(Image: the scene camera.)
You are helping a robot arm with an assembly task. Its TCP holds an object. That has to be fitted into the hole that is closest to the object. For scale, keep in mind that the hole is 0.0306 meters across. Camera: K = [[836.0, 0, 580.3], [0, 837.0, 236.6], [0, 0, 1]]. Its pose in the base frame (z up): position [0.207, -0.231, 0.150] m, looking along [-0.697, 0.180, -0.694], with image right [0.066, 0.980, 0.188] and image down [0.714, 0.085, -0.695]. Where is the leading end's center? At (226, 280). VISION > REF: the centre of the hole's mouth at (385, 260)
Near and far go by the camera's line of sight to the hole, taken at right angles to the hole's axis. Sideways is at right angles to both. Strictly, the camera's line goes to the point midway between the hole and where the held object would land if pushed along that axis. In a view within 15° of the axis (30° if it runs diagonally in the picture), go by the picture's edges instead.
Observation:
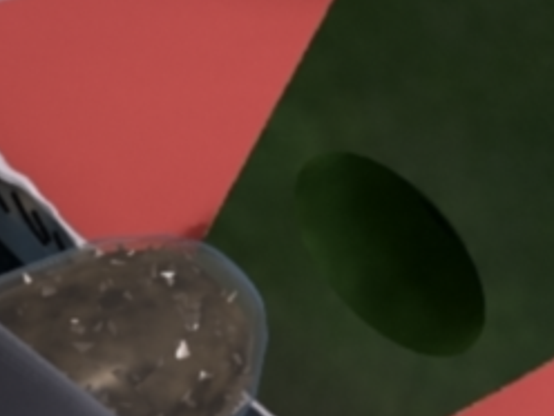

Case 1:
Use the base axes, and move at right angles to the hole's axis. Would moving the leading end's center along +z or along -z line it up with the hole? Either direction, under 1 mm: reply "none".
-z
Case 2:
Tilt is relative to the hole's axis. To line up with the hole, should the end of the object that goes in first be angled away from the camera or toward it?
away
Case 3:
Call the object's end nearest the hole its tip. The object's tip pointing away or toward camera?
toward
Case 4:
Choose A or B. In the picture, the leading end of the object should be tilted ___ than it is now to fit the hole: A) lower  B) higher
A
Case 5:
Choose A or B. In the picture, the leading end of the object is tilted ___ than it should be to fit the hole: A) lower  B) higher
B
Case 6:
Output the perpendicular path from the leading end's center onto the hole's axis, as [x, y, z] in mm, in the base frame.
[6.1, 8.6, -1.4]
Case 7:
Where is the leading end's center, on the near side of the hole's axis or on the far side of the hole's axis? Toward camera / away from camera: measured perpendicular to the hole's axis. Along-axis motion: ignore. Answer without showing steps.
Far side
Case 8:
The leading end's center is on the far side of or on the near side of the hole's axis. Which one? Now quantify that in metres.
Far side, 0.0046 m
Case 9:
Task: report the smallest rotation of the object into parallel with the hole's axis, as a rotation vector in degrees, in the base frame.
[-4, -5, 0]
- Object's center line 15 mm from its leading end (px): (115, 372)
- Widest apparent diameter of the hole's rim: 248 px
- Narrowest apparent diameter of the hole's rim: 131 px
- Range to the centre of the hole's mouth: 10.8 cm
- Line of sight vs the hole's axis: 58 deg
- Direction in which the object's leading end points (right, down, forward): [0.52, -0.61, 0.60]
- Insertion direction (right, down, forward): [0.51, -0.53, 0.67]
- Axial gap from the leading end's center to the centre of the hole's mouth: 0.0153 m
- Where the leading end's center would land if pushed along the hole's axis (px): (321, 212)
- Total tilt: 6 deg
